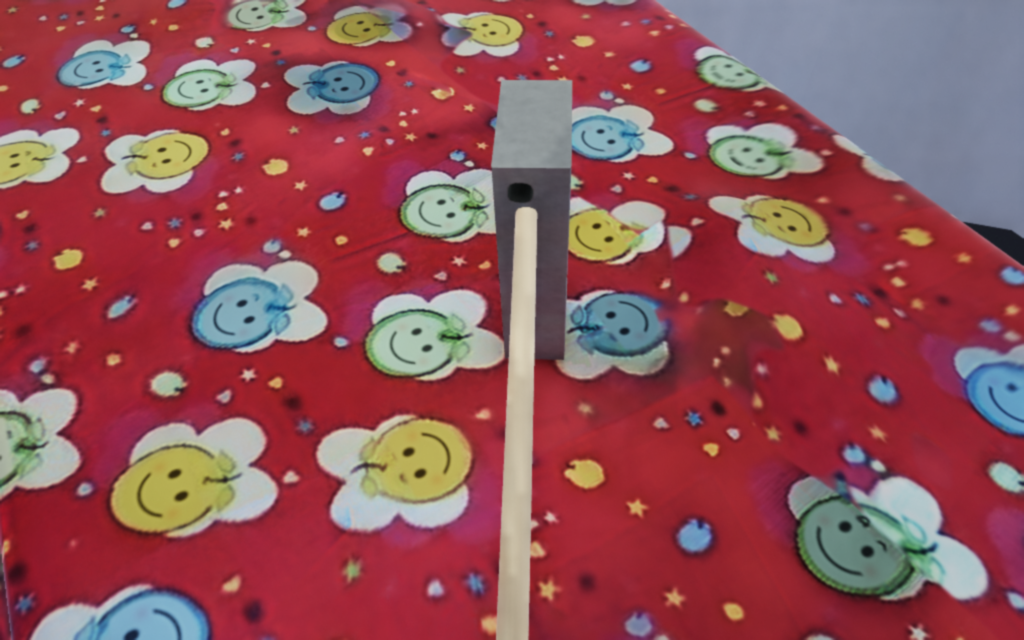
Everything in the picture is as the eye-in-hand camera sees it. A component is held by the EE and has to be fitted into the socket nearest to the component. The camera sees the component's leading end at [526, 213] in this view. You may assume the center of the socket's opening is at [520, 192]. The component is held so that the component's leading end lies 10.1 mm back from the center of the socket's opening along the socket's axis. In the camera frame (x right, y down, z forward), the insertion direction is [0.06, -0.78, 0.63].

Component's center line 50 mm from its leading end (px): [519, 408]
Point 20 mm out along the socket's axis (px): [515, 255]
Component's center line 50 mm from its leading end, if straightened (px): [513, 410]
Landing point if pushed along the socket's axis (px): [528, 183]
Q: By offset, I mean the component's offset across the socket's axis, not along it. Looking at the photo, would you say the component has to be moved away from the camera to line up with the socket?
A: Yes
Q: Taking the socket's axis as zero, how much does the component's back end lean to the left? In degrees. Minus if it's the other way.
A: -1
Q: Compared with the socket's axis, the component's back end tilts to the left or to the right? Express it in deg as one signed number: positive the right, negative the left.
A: 1
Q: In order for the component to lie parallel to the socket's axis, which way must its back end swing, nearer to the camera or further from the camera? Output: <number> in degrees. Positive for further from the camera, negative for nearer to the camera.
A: 1
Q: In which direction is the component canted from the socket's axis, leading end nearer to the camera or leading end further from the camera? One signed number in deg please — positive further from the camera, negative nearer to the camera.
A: 1
